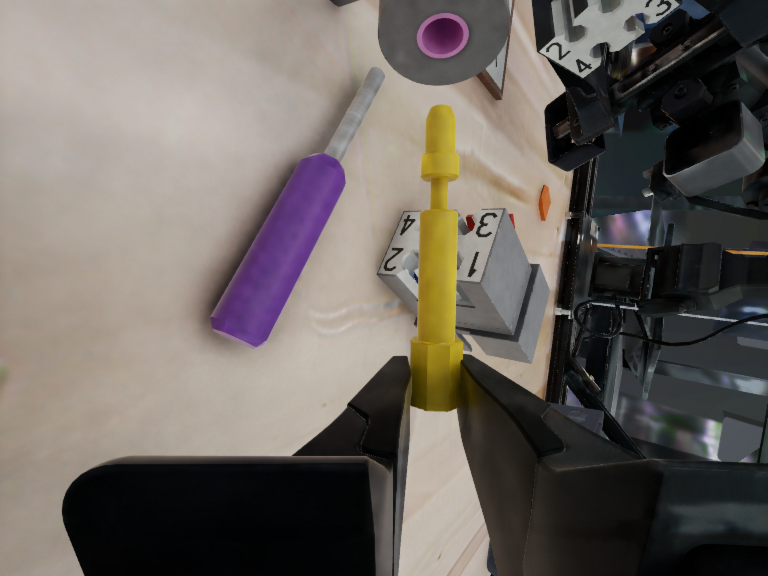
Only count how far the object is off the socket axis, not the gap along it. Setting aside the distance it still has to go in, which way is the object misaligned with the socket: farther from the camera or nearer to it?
Farther
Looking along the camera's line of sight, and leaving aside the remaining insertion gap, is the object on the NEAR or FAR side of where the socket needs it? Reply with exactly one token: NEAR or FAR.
FAR
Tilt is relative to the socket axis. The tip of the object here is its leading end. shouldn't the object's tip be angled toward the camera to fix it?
no
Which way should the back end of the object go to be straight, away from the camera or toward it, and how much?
Toward the camera, 20.0 degrees.
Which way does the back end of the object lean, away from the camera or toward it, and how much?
Away from the camera, 20.0 degrees.
